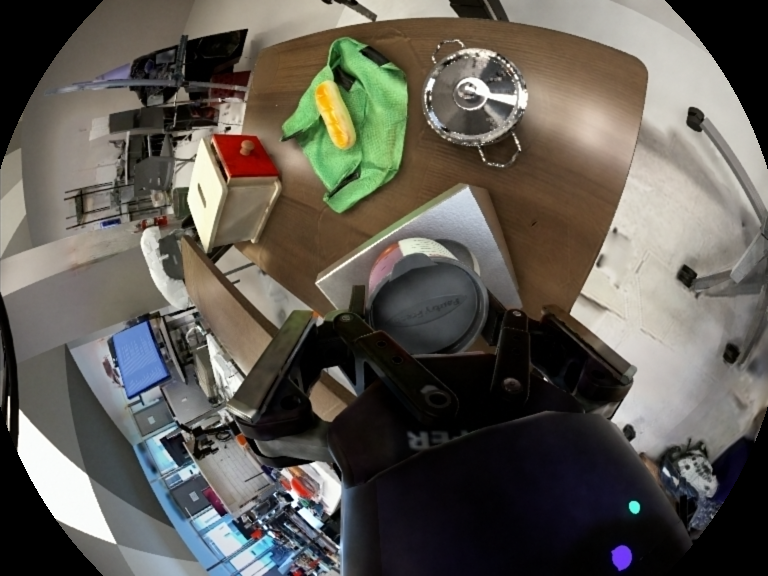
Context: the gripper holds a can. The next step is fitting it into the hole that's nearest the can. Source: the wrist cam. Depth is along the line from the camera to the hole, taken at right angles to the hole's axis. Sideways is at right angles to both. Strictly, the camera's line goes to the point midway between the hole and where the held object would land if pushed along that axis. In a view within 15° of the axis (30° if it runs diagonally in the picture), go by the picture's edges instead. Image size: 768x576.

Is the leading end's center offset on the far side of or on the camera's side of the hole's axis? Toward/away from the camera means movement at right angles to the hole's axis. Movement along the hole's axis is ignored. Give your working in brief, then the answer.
Leading end at (414, 280), hole at (437, 283)
Gap along the axis ≈ 2.9 mm
Pushed straight in, it lands at (413, 279)
Its miss has a component of 15.4 px towards the camera
Scale that way ≈ 1.27 px/mm
Offset = 15.4 / 1.27 = 12.1 mm
Final answer: Camera's side
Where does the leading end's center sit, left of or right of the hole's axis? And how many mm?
Left, 13.8 mm
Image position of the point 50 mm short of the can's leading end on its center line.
(428, 317)
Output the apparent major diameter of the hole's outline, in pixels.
91 px
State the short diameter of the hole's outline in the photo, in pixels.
79 px
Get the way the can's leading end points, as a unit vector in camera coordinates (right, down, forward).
[-0.05, -0.41, 0.91]
